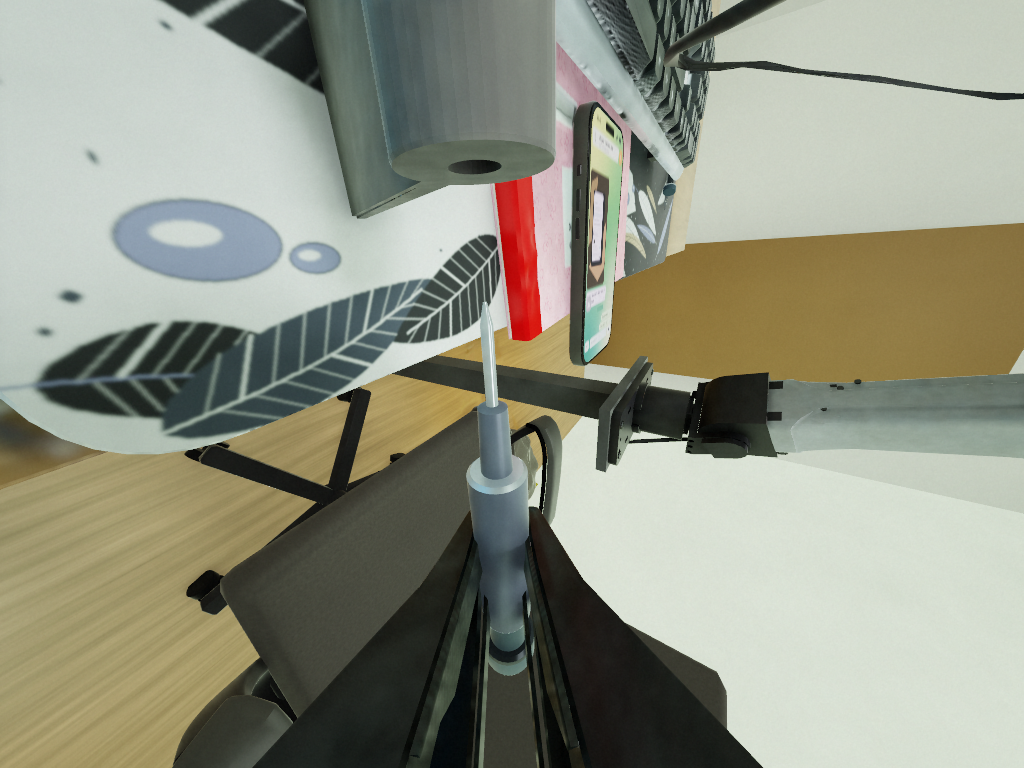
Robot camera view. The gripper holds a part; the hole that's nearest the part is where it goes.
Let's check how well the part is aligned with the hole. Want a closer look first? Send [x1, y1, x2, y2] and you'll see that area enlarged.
[250, 90, 700, 540]
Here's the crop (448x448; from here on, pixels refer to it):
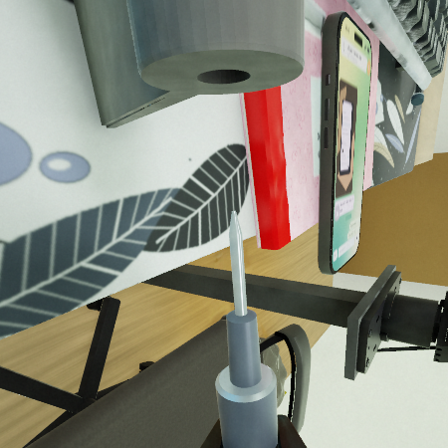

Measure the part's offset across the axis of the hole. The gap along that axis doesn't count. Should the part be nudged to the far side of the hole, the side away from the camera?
No

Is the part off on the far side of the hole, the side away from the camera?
Yes

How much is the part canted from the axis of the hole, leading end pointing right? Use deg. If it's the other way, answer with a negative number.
1

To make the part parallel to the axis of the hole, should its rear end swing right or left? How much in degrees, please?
Right, 1°

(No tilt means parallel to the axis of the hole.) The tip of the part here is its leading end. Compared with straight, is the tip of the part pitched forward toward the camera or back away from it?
The tip is pitched forward toward the camera.

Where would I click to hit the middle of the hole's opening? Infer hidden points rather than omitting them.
[223, 77]

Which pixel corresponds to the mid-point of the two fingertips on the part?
[250, 435]

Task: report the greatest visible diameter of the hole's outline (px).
54 px

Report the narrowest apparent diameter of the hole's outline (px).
14 px

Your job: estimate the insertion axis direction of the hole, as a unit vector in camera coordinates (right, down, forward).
[-0.06, -0.92, -0.38]

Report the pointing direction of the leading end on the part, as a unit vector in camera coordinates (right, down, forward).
[-0.04, -0.91, -0.41]

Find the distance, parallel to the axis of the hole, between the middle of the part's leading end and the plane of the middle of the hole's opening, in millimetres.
19.1 mm

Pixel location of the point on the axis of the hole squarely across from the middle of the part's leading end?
[235, 212]

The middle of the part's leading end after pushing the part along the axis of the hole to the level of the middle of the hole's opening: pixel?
[222, 80]
